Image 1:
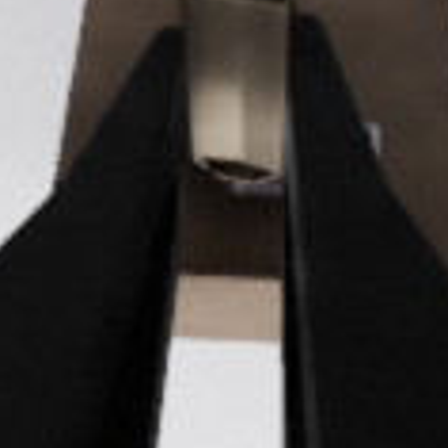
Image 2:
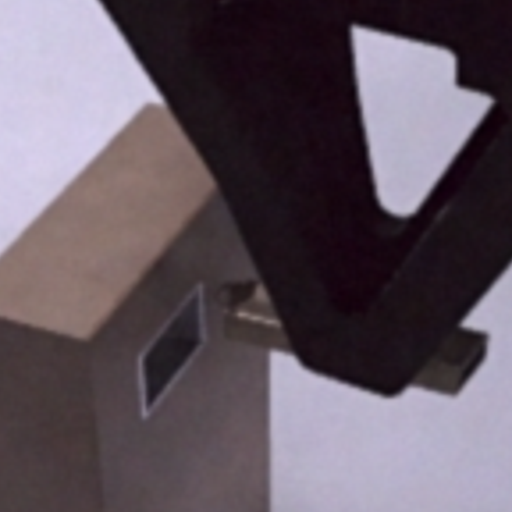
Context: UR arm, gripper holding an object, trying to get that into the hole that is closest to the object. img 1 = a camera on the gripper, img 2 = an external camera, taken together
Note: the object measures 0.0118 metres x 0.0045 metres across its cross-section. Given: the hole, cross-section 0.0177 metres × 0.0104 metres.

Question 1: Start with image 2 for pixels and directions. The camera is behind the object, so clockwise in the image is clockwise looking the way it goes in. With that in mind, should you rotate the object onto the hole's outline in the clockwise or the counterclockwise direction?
Rotate it in the counterclockwise direction.
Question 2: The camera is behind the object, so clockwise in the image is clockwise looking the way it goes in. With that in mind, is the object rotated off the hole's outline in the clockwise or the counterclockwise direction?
It's rotated off in the clockwise direction.
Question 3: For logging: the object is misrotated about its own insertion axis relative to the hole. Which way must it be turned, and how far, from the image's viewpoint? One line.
counterclockwise 10 degrees
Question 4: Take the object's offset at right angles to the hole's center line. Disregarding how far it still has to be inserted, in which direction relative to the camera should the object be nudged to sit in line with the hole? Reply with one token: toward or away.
toward
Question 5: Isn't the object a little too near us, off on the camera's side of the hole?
No
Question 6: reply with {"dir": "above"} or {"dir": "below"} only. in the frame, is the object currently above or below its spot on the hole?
{"dir": "above"}
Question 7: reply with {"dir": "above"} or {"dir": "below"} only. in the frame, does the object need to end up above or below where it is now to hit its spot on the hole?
{"dir": "below"}
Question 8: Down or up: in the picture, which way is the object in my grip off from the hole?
up
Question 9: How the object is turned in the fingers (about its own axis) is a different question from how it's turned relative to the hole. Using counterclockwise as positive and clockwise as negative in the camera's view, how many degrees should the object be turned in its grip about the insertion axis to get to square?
+11°
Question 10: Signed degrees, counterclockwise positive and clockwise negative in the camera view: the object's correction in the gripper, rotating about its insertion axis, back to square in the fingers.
11°
